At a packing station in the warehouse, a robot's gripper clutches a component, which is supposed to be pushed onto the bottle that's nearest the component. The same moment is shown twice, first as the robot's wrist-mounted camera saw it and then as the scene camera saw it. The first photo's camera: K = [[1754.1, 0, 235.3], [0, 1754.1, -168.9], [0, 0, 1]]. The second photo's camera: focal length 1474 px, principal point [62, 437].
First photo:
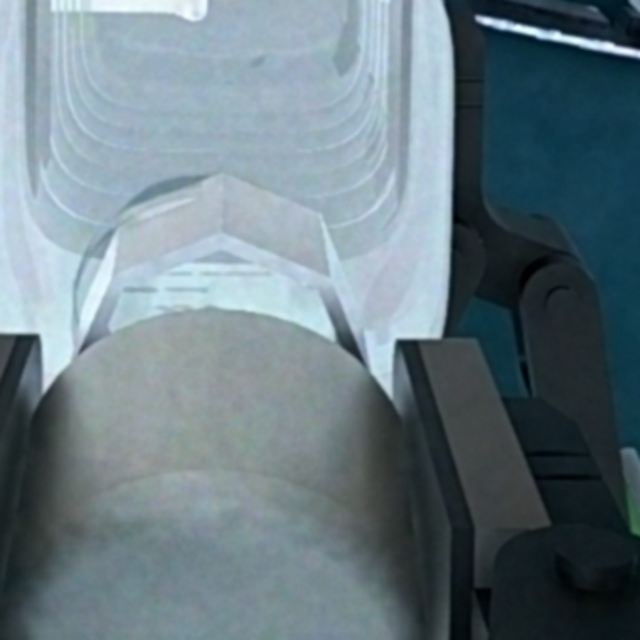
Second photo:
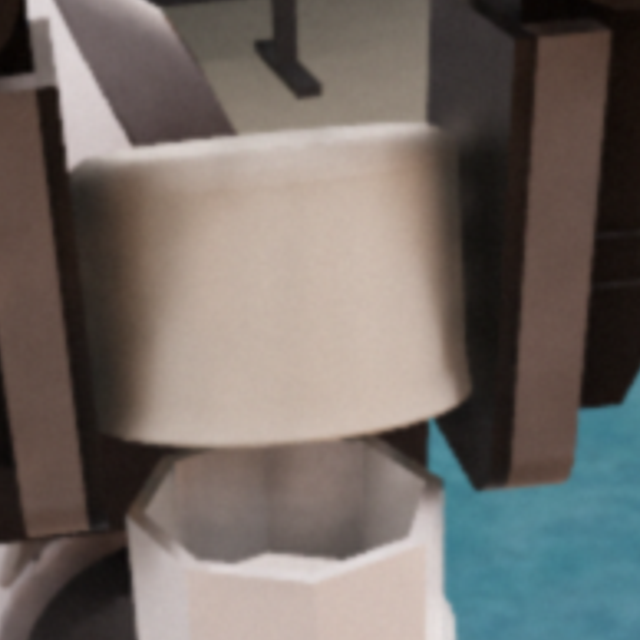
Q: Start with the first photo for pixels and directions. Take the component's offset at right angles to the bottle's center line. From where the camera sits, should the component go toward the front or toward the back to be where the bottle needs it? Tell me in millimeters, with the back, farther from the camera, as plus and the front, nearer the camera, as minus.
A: -5.0 mm

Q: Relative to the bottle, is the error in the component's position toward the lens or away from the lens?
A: Away from the lens

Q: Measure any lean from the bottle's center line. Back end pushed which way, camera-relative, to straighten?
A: Toward the camera.
